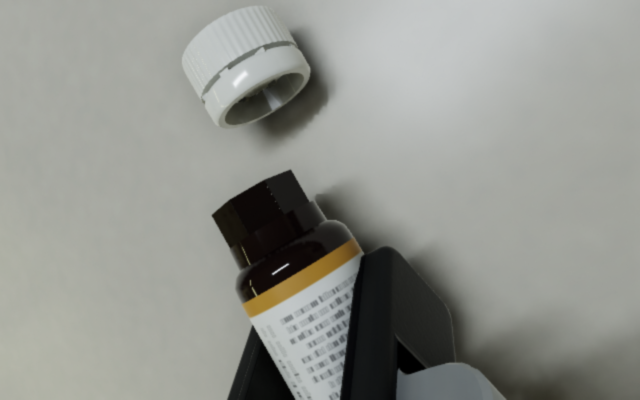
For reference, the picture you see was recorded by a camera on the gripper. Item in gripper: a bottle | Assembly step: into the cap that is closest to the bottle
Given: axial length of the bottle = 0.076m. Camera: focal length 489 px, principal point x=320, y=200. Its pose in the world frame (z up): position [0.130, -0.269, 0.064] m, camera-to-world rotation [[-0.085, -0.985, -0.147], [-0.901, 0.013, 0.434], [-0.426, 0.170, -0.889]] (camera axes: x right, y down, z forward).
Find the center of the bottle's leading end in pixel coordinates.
x=253, y=193

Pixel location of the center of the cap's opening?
x=265, y=99

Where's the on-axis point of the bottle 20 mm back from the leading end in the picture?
x=307, y=285

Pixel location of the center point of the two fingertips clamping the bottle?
x=350, y=311

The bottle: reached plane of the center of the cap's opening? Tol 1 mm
no

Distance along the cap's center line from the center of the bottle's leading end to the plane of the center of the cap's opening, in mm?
16.7 mm

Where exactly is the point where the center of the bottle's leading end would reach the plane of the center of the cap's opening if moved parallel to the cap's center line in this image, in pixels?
x=210, y=118

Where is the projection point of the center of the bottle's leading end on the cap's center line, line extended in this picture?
x=305, y=169

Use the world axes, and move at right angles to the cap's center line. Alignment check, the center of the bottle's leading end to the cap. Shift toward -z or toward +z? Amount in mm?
11.2 mm -z

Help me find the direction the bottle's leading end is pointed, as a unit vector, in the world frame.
[0.88, 0.48, 0.01]

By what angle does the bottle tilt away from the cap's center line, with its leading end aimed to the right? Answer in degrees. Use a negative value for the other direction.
0

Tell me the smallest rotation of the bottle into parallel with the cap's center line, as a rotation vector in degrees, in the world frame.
[0, 1, 0]

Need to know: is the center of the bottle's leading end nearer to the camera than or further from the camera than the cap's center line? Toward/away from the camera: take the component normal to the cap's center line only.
nearer

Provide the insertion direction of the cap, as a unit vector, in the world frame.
[0.88, 0.48, 0.00]
